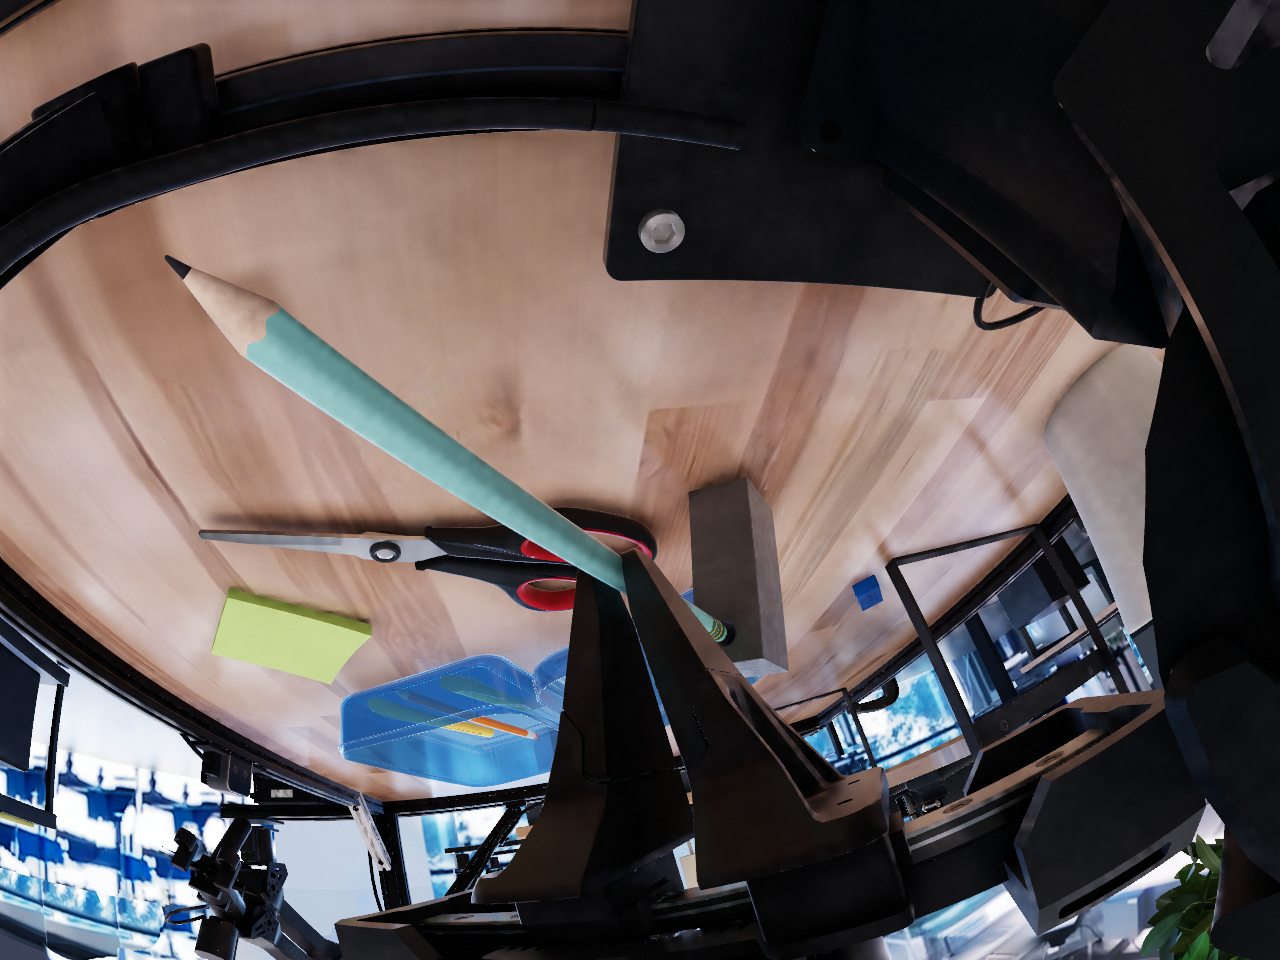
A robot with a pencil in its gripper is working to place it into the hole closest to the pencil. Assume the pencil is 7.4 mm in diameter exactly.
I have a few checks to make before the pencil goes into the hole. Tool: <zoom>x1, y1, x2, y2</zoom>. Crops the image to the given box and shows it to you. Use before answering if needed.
<zoom>650, 580, 750, 680</zoom>
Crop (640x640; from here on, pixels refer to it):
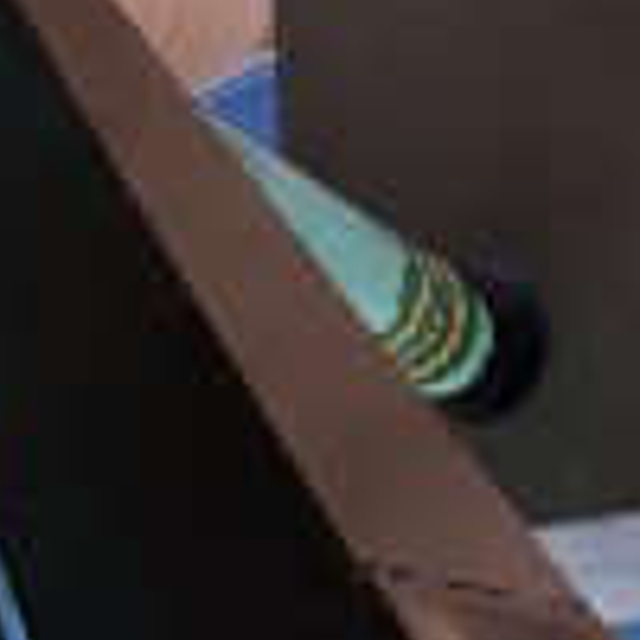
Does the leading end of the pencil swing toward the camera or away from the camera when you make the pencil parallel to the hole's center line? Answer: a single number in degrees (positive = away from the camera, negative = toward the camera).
-6
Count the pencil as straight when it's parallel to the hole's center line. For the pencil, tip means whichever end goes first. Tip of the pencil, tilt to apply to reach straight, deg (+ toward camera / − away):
6°
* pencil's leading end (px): (443, 341)
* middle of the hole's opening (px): (465, 343)
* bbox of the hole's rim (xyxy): [385, 259, 548, 428]
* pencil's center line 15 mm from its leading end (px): (364, 294)
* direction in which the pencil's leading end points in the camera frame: [0.41, 0.41, 0.81]
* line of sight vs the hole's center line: 24 deg
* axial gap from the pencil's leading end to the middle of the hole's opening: 1.8 mm
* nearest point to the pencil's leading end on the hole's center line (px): (454, 337)
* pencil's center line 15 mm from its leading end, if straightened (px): (340, 285)
